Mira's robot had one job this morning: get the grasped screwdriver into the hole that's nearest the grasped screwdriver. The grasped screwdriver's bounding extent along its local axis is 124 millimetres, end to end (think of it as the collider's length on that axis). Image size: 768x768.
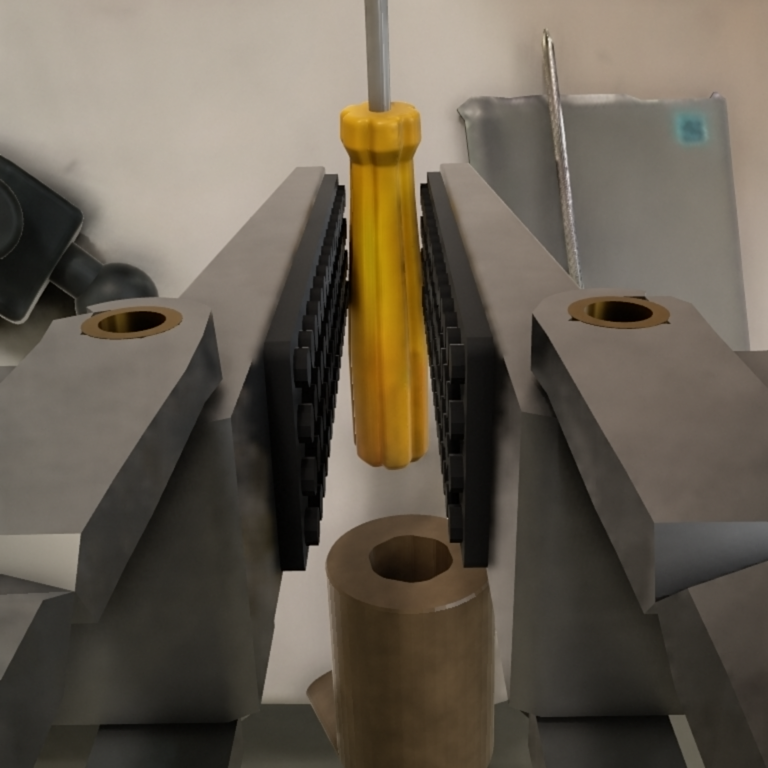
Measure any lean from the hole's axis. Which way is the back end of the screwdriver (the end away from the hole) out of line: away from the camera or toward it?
Toward it
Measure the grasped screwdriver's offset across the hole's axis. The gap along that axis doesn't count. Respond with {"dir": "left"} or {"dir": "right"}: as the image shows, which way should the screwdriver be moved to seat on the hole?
{"dir": "right"}
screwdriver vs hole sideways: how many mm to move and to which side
3 mm, right
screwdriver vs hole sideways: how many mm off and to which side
3 mm, left
